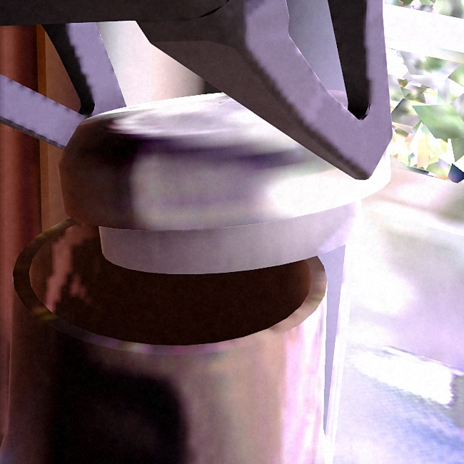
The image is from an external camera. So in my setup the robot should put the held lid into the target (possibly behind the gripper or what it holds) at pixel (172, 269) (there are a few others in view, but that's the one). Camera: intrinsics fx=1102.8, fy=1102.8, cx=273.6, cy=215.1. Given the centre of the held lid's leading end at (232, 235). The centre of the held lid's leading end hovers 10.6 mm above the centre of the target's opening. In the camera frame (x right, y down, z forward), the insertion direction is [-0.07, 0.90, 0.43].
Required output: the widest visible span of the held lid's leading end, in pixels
261 px
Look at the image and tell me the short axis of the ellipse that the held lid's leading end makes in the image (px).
65 px
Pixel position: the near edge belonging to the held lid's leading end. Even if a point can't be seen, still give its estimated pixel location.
(230, 272)
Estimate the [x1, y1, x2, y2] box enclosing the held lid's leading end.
[102, 203, 362, 274]
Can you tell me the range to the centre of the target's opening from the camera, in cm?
28.5 cm
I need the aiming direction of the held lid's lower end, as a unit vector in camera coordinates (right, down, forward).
[0.09, 0.97, 0.24]
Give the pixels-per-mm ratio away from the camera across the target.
1.9
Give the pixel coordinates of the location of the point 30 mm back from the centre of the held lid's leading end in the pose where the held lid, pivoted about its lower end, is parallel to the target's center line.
(238, 124)
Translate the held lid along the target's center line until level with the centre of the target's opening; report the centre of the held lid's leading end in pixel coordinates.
(230, 271)
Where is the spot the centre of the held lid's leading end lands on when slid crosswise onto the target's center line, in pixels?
(173, 232)
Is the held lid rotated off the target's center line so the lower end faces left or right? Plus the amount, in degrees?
right, 9°
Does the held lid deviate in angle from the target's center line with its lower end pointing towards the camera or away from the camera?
towards
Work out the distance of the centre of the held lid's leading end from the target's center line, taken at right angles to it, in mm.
15.0 mm
